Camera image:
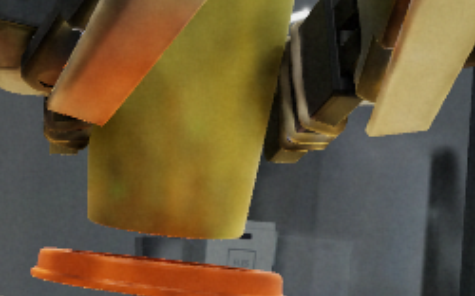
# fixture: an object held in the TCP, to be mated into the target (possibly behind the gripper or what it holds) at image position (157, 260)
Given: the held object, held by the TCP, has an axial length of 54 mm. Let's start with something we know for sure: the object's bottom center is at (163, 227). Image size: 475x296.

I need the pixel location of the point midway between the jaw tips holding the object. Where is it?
(172, 122)

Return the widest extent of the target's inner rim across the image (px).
192

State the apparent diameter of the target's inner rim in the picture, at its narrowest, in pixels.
4

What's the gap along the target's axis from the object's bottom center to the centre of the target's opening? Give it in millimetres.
8 mm

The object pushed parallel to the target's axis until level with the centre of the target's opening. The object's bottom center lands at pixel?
(160, 259)

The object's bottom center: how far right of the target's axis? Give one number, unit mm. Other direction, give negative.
+1

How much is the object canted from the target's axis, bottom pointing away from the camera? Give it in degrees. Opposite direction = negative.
+8

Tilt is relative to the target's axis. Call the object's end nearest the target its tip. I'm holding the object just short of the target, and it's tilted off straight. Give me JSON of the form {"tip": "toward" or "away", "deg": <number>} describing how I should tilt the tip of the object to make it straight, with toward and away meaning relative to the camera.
{"tip": "toward", "deg": 8}
